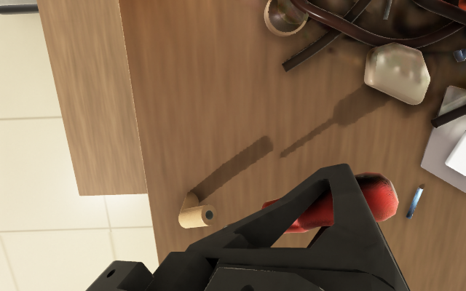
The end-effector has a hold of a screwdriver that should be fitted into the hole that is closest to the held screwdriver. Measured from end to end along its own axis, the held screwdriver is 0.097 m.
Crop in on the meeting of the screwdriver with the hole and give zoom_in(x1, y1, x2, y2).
zoom_in(180, 170, 280, 270)
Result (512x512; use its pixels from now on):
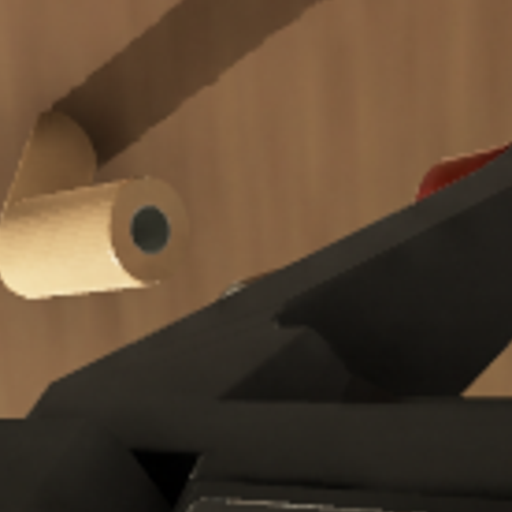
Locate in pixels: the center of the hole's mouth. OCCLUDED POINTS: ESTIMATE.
[150, 229]
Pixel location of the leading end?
[219, 305]
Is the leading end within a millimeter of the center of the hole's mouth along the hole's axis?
Yes
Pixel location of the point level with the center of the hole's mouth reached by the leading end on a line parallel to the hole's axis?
[214, 305]
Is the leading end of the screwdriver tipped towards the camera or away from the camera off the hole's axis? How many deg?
Can't tell exactly from this view: probably between 23 degrees towards and 9 degrees away. I'd look again from closer, or from another side.
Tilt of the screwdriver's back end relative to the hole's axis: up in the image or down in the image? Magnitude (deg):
Can't tell exactly from this view: probably between 26 degrees up and 6 degrees down. I'd look again from closer, or from another side.
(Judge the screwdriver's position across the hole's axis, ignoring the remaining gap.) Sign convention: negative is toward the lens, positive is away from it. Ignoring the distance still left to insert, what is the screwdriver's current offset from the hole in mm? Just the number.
9.0
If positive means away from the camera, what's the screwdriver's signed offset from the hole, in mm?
+9.0 mm
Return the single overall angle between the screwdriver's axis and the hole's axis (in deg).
9 degrees
